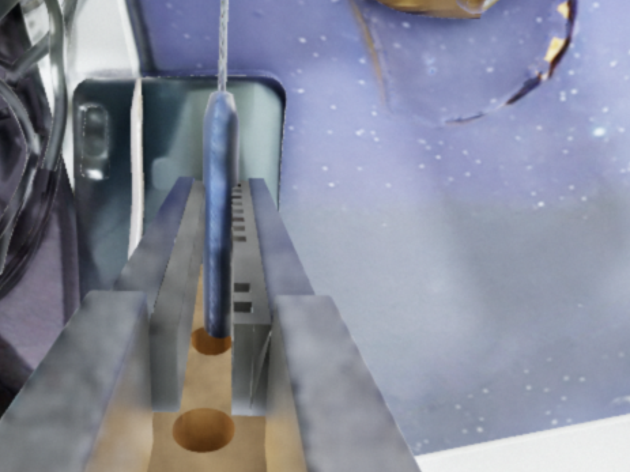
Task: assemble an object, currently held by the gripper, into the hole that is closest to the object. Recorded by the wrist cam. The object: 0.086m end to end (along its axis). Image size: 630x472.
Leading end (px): (220, 326)
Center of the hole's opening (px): (212, 339)
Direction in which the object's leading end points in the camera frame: [-0.01, 0.99, 0.17]
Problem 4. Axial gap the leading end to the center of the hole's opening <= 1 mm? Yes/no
Yes
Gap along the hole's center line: 0.8 mm
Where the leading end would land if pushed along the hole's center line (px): (220, 330)
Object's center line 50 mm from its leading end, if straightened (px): (223, 114)
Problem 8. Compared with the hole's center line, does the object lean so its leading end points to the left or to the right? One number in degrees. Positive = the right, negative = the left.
0
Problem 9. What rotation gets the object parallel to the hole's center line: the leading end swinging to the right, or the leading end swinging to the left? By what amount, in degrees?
0 deg
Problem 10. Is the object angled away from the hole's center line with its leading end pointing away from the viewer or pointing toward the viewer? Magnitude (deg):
Away, 4 deg
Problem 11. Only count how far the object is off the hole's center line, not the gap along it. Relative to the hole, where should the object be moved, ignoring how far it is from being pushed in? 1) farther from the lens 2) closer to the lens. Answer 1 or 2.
2
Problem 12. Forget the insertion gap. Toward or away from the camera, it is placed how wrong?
Too far away from the camera
